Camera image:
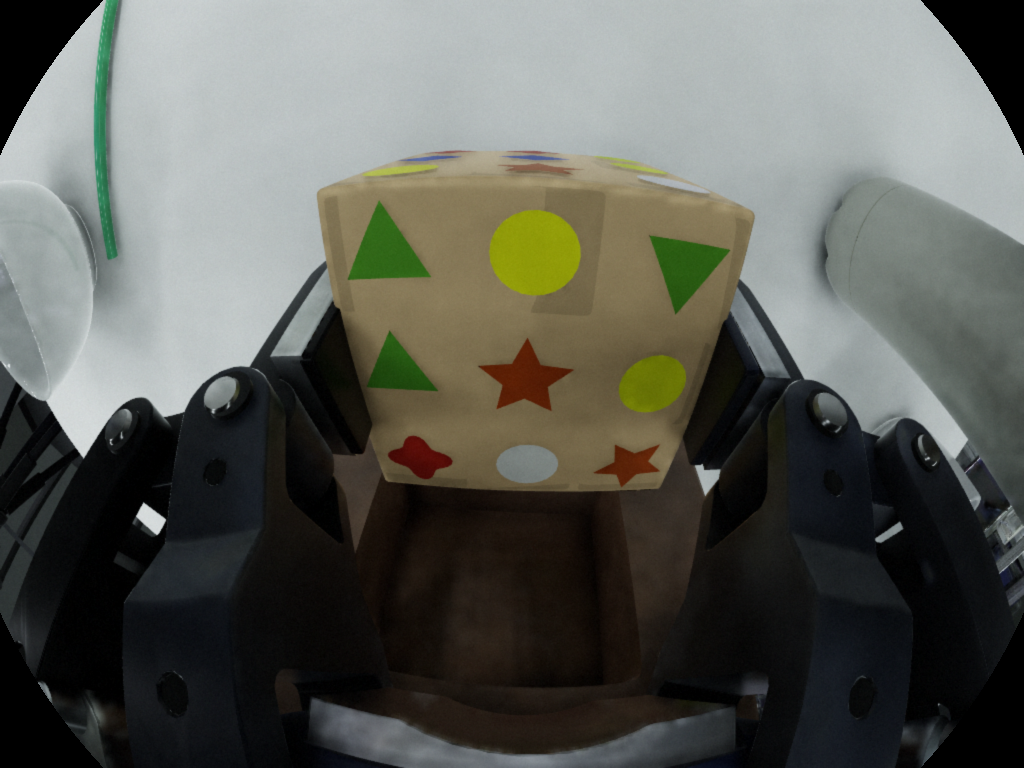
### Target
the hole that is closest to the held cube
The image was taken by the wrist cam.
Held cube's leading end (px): (523, 404)
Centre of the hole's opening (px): (492, 550)
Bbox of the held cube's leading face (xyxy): [385, 342, 658, 494]
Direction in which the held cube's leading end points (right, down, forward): [-0.03, 0.79, 0.61]
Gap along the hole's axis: 15.6 mm

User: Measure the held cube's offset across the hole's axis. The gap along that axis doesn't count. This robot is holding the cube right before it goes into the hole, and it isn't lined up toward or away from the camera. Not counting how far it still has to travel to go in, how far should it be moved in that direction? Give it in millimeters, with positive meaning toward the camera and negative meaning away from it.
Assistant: +30.2 mm

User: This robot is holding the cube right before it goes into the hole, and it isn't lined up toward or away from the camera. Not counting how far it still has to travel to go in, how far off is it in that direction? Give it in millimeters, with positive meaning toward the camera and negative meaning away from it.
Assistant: -30.2 mm

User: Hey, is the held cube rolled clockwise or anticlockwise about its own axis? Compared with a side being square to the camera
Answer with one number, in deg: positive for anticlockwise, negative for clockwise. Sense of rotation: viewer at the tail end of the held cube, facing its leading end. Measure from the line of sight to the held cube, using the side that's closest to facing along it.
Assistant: 2

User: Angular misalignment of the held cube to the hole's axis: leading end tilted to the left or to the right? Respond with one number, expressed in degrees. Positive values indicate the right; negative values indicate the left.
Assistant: 1

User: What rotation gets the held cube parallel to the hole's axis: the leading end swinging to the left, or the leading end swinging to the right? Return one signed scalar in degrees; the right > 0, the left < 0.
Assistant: -1

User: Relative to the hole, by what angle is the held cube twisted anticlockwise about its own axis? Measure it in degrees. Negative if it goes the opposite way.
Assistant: 1

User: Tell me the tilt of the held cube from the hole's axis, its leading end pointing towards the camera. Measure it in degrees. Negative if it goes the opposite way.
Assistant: 1

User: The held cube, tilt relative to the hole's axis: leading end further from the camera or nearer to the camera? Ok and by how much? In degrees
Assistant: 1° nearer
